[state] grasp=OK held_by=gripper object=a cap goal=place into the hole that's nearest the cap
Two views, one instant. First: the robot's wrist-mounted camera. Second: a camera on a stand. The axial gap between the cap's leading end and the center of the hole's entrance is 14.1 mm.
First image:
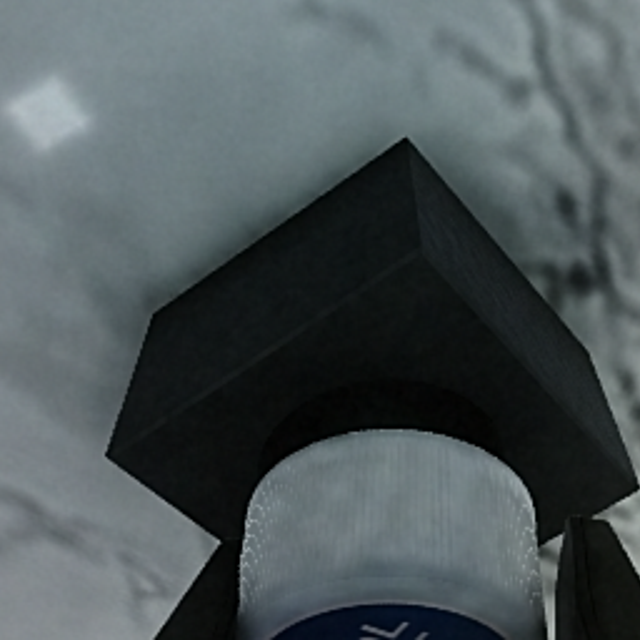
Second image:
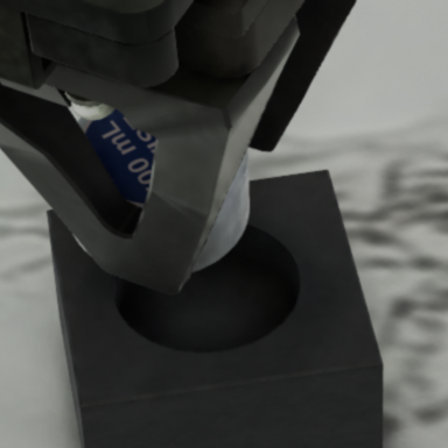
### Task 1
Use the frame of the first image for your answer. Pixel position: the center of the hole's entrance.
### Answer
[383, 476]
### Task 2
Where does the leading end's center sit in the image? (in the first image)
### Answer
[391, 524]
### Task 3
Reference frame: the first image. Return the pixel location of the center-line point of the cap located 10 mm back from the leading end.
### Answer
[389, 619]
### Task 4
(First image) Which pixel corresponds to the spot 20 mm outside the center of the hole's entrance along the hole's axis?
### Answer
[390, 629]
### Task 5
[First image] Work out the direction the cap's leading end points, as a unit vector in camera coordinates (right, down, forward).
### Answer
[-0.02, -0.52, 0.86]
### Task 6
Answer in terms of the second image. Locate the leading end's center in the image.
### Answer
[158, 208]
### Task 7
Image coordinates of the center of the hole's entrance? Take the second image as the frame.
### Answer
[206, 284]
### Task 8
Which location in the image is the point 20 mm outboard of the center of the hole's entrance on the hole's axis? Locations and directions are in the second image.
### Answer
[200, 199]
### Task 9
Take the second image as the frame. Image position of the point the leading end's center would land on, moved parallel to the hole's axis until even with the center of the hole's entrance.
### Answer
[162, 266]
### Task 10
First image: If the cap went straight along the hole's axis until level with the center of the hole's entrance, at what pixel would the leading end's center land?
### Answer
[386, 425]
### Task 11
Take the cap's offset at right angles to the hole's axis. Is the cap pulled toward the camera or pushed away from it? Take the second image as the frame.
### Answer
pushed
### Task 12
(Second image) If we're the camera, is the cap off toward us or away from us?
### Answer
away from us
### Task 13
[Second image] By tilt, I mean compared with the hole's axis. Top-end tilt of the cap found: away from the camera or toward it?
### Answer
The top end is tilted 6° toward the camera.
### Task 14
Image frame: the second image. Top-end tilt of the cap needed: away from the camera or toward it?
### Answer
The top end needs tilting 6° away from the camera.
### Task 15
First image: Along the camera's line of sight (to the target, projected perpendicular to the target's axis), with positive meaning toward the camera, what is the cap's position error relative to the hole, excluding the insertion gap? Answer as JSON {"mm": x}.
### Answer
{"mm": 9}
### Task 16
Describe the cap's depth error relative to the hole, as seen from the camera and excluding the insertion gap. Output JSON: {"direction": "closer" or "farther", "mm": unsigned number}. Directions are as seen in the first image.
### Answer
{"direction": "closer", "mm": 9}
